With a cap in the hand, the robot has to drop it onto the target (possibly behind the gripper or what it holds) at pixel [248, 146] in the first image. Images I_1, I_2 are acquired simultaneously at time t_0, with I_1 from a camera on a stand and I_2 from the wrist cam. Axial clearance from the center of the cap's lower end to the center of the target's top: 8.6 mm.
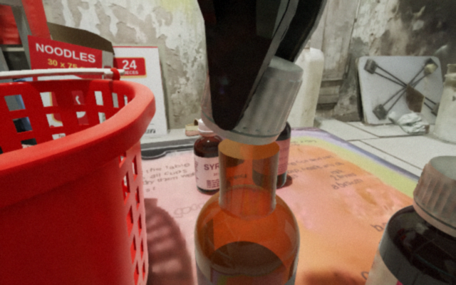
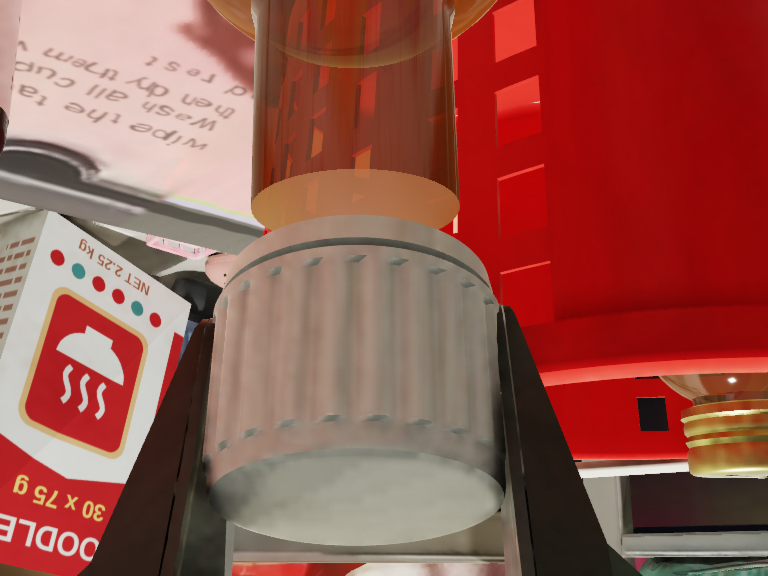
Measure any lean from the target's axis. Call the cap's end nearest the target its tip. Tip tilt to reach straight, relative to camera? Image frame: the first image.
7° toward the camera.

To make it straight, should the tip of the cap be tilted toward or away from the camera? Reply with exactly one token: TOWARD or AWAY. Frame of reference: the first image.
TOWARD

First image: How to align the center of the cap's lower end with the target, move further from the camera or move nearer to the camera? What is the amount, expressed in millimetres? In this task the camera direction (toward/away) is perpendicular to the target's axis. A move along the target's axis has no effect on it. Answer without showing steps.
1.7 mm nearer

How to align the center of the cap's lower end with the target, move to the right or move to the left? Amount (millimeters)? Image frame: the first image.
3.6 mm right

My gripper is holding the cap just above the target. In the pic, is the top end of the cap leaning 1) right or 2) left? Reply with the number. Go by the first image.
1

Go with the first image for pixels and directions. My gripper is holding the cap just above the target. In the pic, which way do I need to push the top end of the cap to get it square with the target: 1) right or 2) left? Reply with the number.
2
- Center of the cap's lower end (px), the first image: (239, 123)
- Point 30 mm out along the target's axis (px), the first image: (250, 65)
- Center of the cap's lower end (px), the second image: (358, 292)
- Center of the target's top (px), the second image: (355, 211)
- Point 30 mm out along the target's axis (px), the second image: (359, 477)
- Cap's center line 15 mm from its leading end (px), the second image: (357, 410)
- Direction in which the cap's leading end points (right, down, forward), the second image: [-0.01, -0.84, 0.54]
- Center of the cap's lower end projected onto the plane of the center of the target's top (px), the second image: (357, 223)
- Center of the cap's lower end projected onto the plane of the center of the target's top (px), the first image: (239, 144)

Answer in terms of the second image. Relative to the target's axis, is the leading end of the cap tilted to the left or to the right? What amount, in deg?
1° right
